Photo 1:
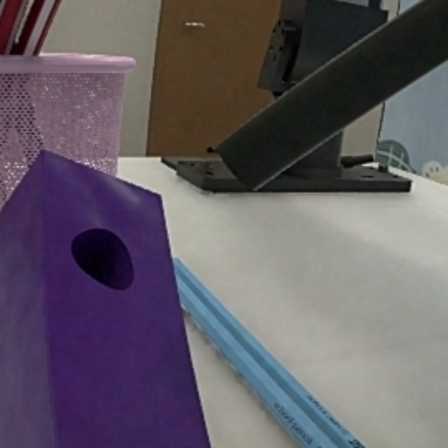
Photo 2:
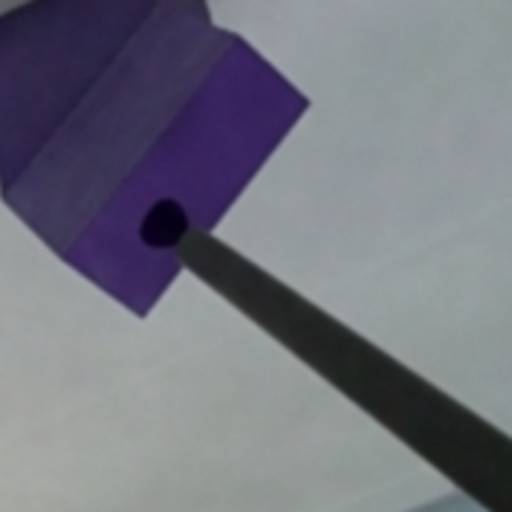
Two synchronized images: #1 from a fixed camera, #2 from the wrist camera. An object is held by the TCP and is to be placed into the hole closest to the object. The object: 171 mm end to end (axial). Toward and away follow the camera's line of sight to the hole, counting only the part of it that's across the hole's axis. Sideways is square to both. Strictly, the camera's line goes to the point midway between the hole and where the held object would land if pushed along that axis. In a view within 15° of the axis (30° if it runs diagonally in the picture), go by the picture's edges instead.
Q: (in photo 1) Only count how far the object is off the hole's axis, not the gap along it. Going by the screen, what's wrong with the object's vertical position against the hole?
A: It's low
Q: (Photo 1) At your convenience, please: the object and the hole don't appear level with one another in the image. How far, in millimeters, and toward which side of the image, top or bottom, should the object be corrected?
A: Toward the top, 3.7 mm
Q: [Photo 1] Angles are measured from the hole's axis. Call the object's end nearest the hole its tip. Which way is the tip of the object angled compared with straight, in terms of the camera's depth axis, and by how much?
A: Toward the camera, 5°
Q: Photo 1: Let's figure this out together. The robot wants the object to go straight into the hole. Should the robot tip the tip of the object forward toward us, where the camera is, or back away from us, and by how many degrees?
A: Back away from us, 5 degrees.
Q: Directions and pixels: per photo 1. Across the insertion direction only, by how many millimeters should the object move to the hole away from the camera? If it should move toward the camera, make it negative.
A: -3.1 mm
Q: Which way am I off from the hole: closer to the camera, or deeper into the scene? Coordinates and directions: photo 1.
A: Deeper into the scene.
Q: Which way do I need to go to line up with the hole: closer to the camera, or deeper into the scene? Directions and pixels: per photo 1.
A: Closer to the camera.
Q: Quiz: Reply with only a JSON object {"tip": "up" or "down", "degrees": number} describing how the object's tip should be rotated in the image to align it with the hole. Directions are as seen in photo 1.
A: {"tip": "down", "degrees": 6}
